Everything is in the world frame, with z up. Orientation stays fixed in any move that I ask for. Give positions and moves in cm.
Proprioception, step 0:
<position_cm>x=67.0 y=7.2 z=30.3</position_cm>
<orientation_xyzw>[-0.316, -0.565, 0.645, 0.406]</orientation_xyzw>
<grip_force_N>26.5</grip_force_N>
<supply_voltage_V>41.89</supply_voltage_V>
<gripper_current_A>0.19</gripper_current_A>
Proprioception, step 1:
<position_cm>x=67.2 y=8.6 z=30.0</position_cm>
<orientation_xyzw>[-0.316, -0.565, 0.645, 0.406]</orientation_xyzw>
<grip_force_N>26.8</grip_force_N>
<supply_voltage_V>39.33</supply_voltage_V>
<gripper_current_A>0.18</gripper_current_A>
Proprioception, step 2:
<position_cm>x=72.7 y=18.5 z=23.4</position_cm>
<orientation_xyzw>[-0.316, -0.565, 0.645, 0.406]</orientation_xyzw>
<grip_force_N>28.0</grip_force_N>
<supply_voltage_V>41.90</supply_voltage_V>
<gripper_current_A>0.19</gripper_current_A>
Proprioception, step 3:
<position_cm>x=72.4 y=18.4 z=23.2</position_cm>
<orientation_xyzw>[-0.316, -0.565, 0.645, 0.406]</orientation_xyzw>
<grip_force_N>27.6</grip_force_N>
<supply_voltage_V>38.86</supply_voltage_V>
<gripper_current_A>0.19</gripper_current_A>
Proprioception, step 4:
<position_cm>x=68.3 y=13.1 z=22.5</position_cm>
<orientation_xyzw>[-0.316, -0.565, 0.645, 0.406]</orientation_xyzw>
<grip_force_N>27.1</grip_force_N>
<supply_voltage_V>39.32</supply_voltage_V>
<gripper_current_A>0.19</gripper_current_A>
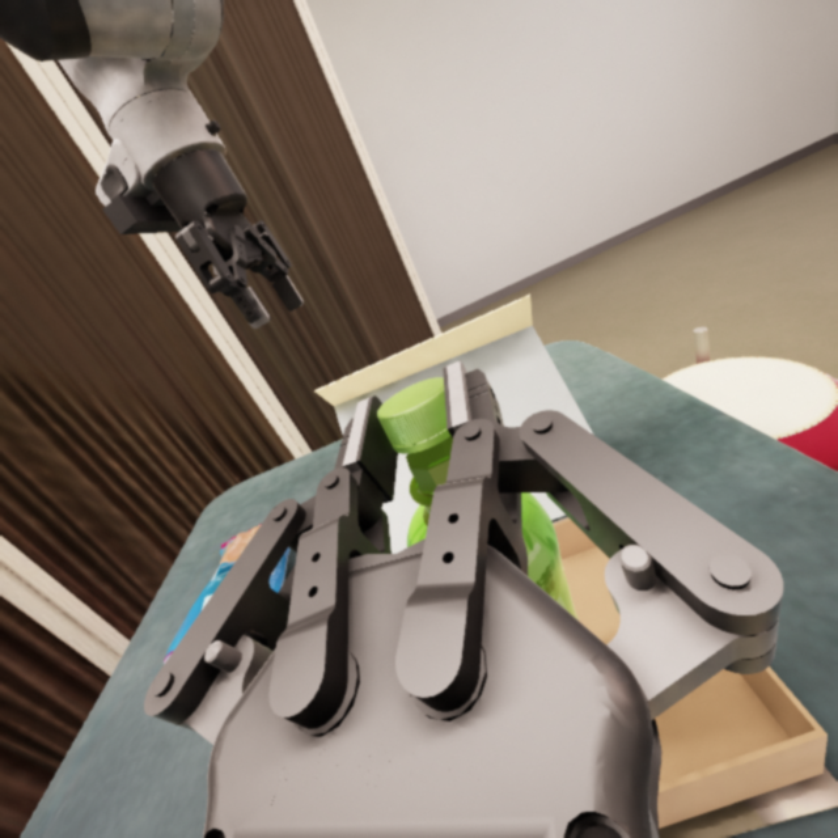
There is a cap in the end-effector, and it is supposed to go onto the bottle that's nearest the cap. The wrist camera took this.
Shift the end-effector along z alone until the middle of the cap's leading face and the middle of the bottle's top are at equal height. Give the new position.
x=68.3 y=13.1 z=21.4
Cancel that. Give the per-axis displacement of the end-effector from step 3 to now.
x=-4.1 y=-5.3 z=-0.7
